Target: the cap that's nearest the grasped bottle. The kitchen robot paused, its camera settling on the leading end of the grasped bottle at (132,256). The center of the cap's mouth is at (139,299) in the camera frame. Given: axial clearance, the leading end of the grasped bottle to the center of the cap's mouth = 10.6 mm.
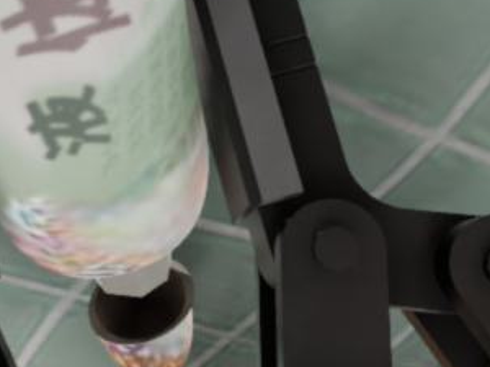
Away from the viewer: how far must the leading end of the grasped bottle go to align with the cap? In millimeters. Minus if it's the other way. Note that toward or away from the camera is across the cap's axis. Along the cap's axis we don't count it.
-2.4

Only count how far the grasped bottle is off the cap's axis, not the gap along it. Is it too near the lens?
No

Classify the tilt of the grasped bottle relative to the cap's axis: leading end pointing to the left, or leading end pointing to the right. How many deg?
0 deg

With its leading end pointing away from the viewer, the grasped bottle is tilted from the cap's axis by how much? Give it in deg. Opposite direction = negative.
+9

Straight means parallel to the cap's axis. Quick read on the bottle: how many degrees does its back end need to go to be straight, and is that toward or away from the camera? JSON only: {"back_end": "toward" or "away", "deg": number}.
{"back_end": "away", "deg": 9}
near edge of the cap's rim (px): (153,336)
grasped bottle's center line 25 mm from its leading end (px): (105,183)
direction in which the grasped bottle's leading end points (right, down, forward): [0.22, 0.55, 0.81]
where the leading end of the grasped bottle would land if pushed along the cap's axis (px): (144,287)
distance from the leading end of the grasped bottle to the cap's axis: 3.0 mm
